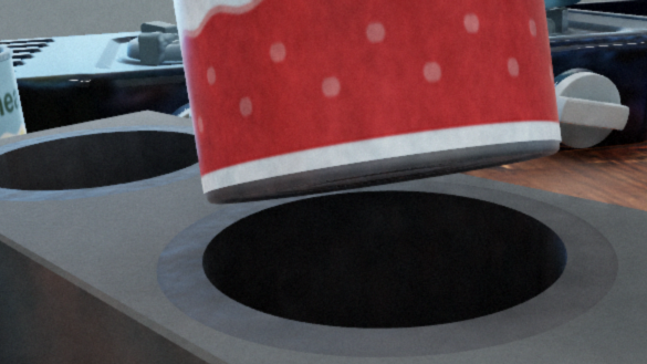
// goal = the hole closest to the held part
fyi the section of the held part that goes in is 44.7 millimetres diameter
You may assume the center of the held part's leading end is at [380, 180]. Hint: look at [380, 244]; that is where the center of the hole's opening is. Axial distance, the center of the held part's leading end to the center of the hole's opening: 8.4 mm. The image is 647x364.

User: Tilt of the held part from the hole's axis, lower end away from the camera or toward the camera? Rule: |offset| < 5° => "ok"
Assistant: toward
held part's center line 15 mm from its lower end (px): [363, 61]
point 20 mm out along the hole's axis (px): [377, 88]
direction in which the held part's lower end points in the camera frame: [0.14, 0.99, 0.03]
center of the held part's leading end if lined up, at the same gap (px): [379, 181]
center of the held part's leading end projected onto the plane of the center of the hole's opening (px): [381, 242]
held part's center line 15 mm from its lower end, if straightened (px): [377, 58]
